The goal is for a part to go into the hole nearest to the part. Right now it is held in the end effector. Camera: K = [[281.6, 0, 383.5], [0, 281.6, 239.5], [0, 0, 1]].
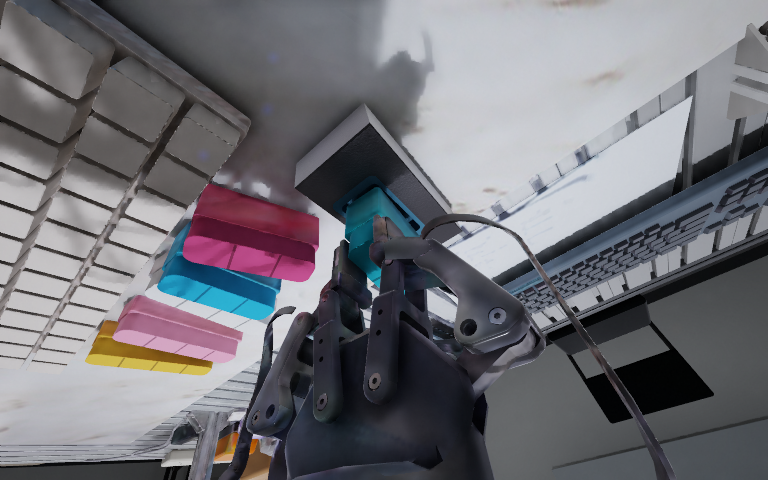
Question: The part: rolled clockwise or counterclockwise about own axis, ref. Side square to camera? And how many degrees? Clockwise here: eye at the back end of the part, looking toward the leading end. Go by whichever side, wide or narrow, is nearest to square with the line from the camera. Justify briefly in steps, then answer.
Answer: Across its leading end, its midline runs from (369, 233) to (401, 213)
Square to the camera, that would run from (365, 225) to (404, 222)
So it's rolled about 32° counterclockwise
Answer: Counterclockwise, 32 deg
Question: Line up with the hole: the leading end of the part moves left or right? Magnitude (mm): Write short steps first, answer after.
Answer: Leading end at (385, 223), hole at (383, 218)
Gap along the axis ≈ 7.0 mm
Pushed straight in, it lands at (383, 218)
Its miss has a component of 0.6 px right
Scale that way ≈ 1.18 px/mm
Offset = 0.6 / 1.18 = 0.5 mm
Answer: Left, 0.5 mm
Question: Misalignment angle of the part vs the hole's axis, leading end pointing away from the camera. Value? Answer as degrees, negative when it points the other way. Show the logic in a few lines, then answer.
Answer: If it were straight, the part would be seen about 44° from end-on
It's seen about 36° from end-on
Its back end leans 44 - 36 = 8° toward the camera, so its leading end points away from the camera
Answer: 8
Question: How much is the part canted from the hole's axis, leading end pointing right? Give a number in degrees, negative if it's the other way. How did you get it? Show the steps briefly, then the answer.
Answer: Leading end at (385, 223)
10 mm back along its center line: (385, 231)
If it were straight, that would be at (387, 232)
The difference has a component of 1.2 px left
At about 1.25 px/mm, that's 1.2 / 1.25 = 1.0 mm
Its back end leans asin(1.0 / 10) = 6° that way, so its leading end points right
Answer: 6
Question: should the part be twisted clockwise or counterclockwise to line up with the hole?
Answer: counterclockwise
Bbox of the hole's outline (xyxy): [339, 181, 421, 248]
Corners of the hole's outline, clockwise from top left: (339, 208), (374, 181), (421, 227), (390, 248)
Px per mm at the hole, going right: 1.2
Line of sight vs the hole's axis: 43 deg
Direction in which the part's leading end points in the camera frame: [-0.04, -0.63, 0.78]
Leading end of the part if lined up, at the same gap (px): (384, 224)
